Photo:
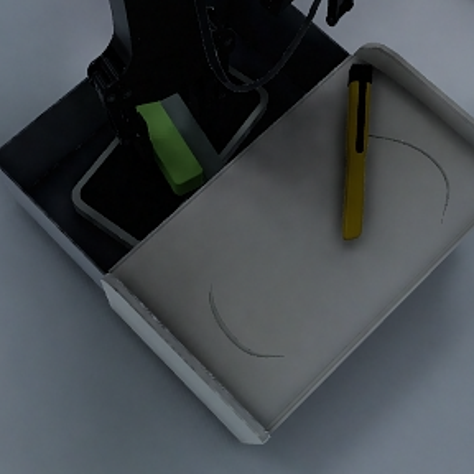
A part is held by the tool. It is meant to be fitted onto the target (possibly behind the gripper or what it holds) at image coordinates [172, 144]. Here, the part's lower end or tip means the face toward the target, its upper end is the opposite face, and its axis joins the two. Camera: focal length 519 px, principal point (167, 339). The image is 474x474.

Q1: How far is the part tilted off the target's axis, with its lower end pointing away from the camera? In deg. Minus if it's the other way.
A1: -4
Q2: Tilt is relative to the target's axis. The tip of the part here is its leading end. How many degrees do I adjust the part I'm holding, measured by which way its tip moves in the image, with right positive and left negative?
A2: -3°
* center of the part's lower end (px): (172, 140)
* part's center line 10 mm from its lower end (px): (172, 131)
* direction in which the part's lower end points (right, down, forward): [0.05, 0.27, 0.96]
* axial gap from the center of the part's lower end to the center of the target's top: 7.4 mm
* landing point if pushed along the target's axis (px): (172, 145)
